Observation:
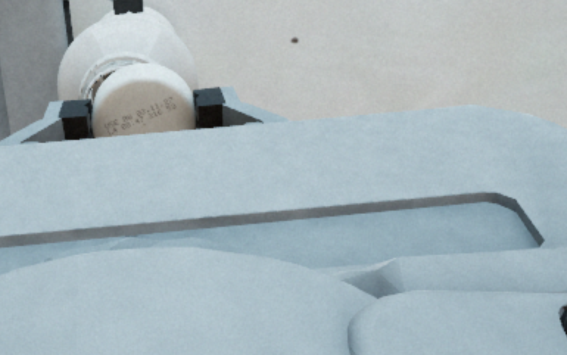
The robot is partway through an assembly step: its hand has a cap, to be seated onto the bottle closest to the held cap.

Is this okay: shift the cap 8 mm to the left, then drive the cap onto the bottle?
Not yet. Tilt the cap's tail end 10 deg toward the top of the picture, pivoting on its leading end. Then make that move, and guide it straight on.
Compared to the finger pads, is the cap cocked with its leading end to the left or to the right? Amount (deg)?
0 deg
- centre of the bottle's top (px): (124, 108)
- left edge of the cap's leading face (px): (93, 111)
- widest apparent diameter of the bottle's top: 85 px
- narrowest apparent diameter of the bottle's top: 81 px
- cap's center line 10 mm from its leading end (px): (144, 122)
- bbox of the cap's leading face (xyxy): [93, 62, 194, 154]
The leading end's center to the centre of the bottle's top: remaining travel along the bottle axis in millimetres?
Unclear from nearly end-on: probably 1 to 22 mm. A side view would help.
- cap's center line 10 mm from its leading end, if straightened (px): (144, 117)
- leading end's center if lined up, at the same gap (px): (124, 112)
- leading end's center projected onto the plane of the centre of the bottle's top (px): (144, 106)
